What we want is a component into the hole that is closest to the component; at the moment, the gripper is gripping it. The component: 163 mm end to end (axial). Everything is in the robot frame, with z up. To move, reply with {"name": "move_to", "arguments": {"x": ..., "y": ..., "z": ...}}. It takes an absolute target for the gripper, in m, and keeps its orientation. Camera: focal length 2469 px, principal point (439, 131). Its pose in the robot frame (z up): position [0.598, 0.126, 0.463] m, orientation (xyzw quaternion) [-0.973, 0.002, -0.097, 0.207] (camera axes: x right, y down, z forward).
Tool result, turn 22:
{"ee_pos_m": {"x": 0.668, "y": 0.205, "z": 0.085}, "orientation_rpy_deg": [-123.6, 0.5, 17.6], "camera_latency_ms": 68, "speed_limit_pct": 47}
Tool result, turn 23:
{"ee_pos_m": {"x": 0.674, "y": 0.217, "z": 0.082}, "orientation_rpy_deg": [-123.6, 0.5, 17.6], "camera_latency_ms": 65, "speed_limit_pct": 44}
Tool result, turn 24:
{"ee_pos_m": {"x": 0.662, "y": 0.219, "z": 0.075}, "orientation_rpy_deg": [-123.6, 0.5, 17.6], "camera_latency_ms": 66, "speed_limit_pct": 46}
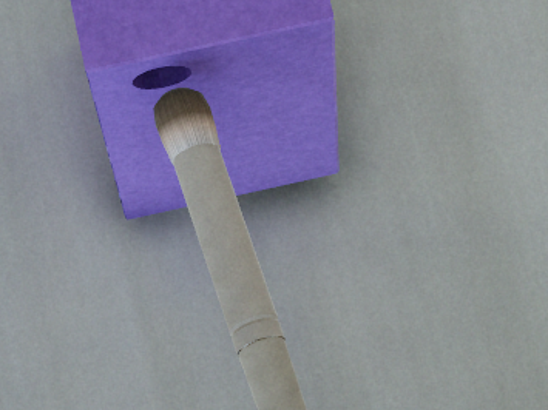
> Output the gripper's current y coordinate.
0.219 m
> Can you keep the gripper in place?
{"name": "move_to", "arguments": {"x": 0.662, "y": 0.219, "z": 0.075}}
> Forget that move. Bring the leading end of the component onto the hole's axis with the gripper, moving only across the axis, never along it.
{"name": "move_to", "arguments": {"x": 0.661, "y": 0.219, "z": 0.068}}
